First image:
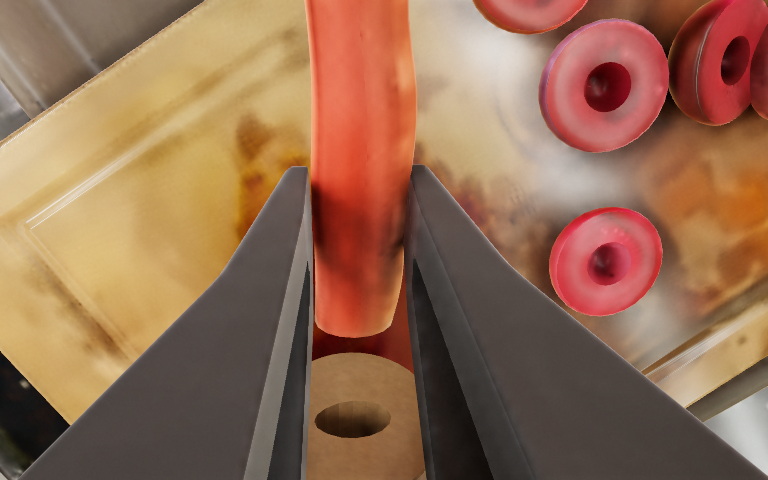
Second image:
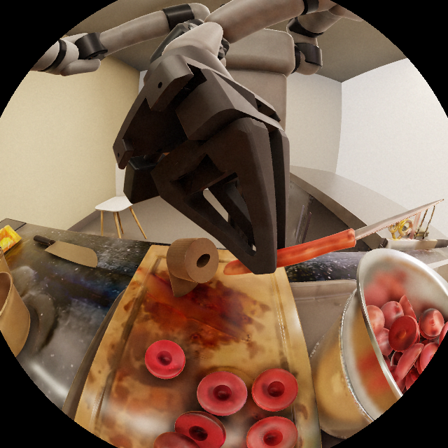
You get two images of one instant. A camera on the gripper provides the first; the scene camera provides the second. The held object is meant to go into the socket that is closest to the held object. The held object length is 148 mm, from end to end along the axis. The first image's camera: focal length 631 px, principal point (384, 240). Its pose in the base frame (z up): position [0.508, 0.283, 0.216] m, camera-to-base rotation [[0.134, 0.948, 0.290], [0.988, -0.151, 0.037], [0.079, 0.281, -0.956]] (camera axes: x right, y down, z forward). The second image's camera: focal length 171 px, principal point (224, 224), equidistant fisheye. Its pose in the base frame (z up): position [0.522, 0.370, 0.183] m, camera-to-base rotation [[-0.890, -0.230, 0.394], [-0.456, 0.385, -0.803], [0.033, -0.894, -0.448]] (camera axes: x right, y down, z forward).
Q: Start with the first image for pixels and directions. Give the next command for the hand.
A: Swing the held object's rear end 13 degrees away from the viewer, pivoting on its leading end. Move the held object 5.1 mm toward the viewer. Then guide it straight in.
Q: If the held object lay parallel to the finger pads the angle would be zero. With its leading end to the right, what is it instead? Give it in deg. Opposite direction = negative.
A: -1
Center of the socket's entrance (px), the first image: (353, 418)
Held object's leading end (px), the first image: (356, 323)
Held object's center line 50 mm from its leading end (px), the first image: (363, 150)
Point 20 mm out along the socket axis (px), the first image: (355, 361)
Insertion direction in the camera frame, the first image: [-0.05, 0.77, 0.63]
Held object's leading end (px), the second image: (228, 268)
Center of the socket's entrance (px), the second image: (203, 260)
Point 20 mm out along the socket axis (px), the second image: (220, 262)
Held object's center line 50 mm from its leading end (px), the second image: (287, 256)
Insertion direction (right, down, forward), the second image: [-0.76, 0.08, 0.65]
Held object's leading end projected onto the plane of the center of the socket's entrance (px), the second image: (205, 265)
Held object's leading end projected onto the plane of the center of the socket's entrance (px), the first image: (354, 400)
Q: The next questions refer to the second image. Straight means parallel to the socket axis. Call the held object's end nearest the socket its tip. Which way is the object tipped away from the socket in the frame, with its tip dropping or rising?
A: dropping
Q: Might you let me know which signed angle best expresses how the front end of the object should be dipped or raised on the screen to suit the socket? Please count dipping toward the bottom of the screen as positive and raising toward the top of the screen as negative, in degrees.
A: -12°
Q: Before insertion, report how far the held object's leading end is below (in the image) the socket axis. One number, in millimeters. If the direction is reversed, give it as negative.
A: 4.4
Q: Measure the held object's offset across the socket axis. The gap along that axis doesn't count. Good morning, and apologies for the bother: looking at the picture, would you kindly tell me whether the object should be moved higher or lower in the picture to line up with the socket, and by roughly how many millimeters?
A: Higher, by 4.4 mm
